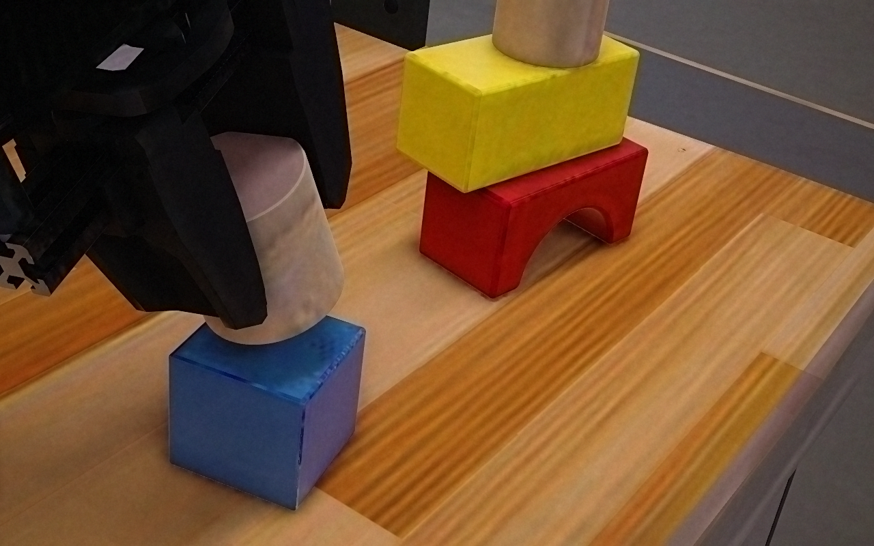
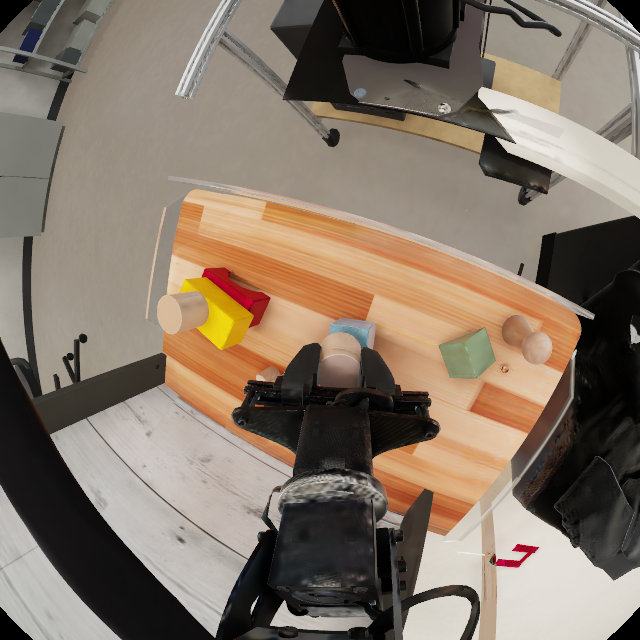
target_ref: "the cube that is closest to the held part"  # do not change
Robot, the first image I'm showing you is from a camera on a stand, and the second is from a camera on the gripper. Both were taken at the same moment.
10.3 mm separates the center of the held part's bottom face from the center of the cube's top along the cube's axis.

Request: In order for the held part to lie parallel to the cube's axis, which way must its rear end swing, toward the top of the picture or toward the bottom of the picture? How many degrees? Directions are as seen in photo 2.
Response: 12 deg up

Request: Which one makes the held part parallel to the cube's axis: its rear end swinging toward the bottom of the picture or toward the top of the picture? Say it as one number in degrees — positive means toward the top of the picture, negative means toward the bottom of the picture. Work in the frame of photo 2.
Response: +12

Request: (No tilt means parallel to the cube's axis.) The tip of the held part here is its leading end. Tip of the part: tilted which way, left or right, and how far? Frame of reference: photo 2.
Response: 16° to the left

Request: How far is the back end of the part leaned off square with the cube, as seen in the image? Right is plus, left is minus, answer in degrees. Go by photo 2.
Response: 16°

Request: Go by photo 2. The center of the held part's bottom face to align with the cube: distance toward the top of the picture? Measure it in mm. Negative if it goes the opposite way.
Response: +0.5
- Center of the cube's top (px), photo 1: x=270, y=340
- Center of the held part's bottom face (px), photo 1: x=274, y=292
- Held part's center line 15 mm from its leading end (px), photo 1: x=252, y=237
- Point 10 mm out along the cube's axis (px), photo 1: x=272, y=299
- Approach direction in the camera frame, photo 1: [-0.11, 0.84, 0.53]
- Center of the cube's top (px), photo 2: x=347, y=346
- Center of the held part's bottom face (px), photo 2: x=340, y=350
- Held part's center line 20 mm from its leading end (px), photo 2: x=339, y=366
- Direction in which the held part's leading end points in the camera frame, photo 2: [0.08, -0.39, 0.92]
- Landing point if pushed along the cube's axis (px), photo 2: x=344, y=347
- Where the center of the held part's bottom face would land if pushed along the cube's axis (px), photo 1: x=272, y=334

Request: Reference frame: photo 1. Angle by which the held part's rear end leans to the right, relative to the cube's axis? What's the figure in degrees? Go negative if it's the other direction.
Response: -17

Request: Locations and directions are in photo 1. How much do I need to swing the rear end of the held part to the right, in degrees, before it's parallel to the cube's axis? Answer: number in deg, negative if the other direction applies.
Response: +17
